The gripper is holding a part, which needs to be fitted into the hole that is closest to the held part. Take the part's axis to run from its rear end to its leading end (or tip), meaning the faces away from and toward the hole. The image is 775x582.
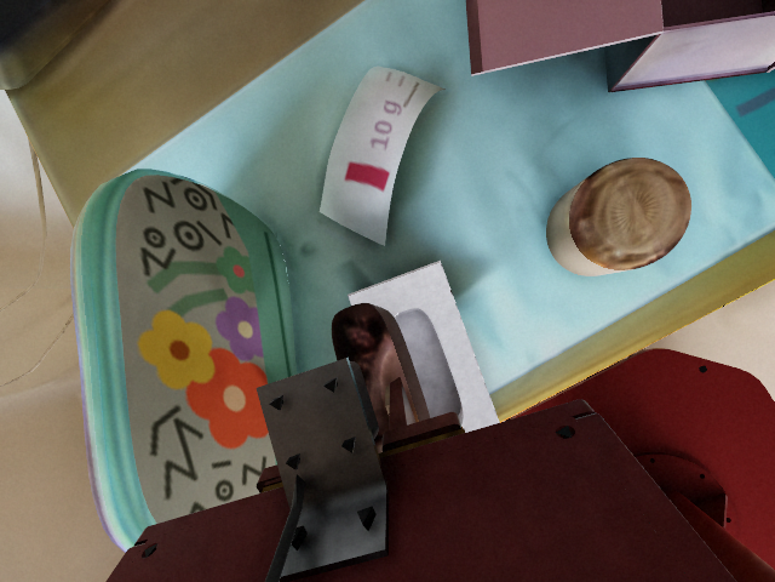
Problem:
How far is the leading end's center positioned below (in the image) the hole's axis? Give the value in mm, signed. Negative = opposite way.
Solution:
-2
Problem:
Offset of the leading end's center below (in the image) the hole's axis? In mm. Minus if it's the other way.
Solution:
-2
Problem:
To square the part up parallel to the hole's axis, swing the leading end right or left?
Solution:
left
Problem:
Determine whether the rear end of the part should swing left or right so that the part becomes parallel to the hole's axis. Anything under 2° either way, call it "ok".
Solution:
right
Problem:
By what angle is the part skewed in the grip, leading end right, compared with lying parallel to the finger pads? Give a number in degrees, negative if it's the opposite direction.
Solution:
2
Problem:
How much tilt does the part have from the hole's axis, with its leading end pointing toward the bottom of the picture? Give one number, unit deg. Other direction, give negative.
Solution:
6
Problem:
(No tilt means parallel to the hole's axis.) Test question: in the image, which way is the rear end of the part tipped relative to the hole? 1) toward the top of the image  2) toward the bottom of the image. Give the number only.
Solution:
1
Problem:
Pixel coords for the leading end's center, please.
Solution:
[391, 380]
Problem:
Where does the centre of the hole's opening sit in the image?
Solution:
[426, 371]
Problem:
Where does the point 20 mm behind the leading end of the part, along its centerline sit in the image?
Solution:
[384, 384]
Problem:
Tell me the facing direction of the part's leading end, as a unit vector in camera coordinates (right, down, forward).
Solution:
[0.20, 0.11, 0.97]
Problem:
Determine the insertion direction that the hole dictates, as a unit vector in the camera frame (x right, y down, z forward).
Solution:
[0.12, 0.01, 0.99]
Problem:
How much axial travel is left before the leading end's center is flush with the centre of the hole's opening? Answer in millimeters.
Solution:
Can't tell exactly from nearly end-on: roughly 23 to 50 mm. A look from the side would help.
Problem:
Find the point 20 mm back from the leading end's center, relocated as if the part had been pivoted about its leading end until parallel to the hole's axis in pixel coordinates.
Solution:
[387, 389]
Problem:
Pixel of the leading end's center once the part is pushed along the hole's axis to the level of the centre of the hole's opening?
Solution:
[398, 367]
